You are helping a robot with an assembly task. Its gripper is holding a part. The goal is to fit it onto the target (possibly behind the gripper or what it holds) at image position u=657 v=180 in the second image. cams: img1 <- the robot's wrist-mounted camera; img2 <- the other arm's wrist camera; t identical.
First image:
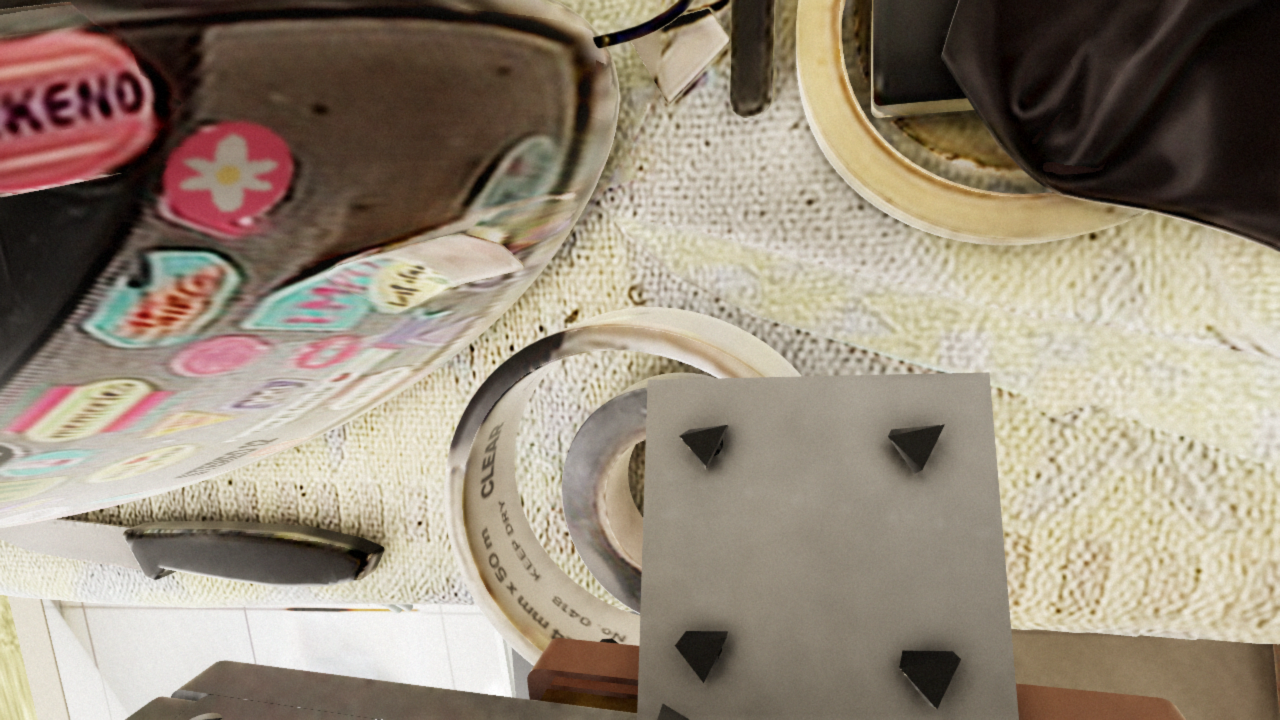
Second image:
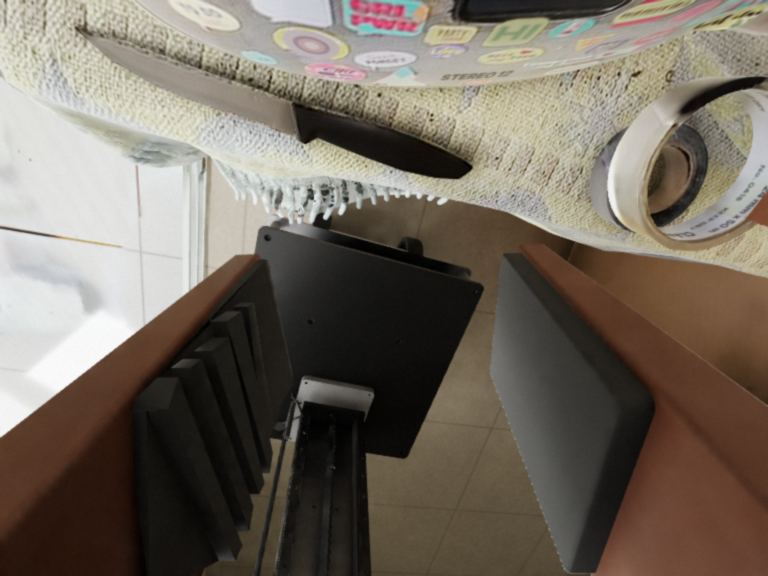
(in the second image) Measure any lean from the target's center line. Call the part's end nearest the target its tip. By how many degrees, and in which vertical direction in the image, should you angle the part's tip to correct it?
3° down
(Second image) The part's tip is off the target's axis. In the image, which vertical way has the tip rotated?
Up
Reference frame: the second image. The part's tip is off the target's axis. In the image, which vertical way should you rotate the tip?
Down
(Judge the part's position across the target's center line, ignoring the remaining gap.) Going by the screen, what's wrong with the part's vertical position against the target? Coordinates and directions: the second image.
It's high
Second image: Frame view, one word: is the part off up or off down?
up
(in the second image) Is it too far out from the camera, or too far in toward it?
Too far out from the camera, 1.3 mm.
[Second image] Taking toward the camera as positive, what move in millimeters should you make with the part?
1.3 mm
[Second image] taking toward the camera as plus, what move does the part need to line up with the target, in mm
+1.3 mm
